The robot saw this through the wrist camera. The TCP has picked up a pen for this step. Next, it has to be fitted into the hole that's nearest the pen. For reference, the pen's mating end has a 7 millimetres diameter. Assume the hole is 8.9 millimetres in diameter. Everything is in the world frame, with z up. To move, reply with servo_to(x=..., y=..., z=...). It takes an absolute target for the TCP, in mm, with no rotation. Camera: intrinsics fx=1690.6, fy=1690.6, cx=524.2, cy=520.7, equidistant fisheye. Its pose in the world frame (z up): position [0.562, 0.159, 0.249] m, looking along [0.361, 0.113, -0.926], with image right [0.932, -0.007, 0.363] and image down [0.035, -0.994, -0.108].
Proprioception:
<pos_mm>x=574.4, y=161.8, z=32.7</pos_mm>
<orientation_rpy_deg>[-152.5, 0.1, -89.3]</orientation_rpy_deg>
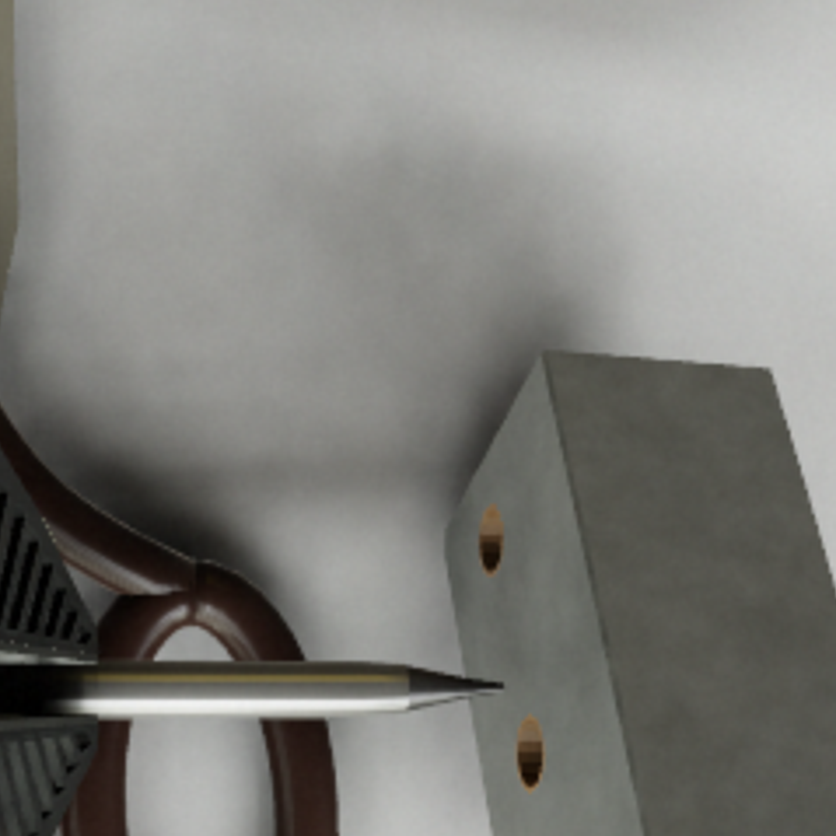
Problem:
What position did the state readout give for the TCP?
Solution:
x=574.4, y=161.8, z=32.7
